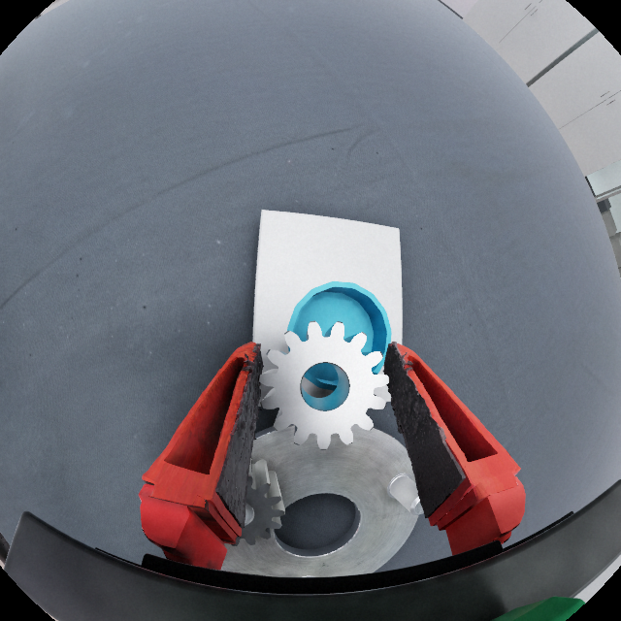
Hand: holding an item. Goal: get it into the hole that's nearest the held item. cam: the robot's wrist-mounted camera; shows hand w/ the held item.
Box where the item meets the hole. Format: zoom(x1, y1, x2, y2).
zoom(150, 260, 420, 530)
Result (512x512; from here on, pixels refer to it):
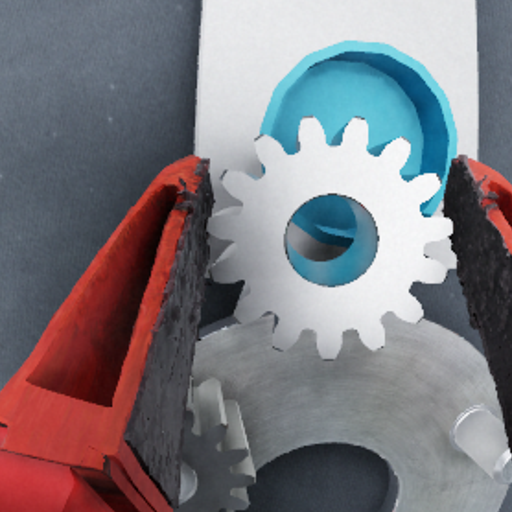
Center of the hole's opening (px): (365, 144)
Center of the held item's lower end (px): (321, 226)
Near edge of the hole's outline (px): (273, 121)
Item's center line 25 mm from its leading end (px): (331, 240)
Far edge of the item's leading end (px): (416, 245)
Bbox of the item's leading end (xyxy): [221, 129, 417, 322]
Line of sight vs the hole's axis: 19 degrees
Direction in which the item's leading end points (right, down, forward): [-0.04, 0.15, 0.99]
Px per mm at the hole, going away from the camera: 4.0
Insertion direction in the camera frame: [-0.22, 0.10, 0.97]
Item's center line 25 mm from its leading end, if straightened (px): (358, 247)
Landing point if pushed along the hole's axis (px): (310, 220)
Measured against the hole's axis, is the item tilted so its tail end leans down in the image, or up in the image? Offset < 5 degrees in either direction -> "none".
none
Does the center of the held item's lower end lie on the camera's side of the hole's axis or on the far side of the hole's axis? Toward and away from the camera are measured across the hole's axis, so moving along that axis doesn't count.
Camera's side
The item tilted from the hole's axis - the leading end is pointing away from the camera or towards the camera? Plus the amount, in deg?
Away, 11 degrees
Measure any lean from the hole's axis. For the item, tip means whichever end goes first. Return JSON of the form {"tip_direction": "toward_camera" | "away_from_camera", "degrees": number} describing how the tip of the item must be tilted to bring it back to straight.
{"tip_direction": "toward_camera", "degrees": 11}
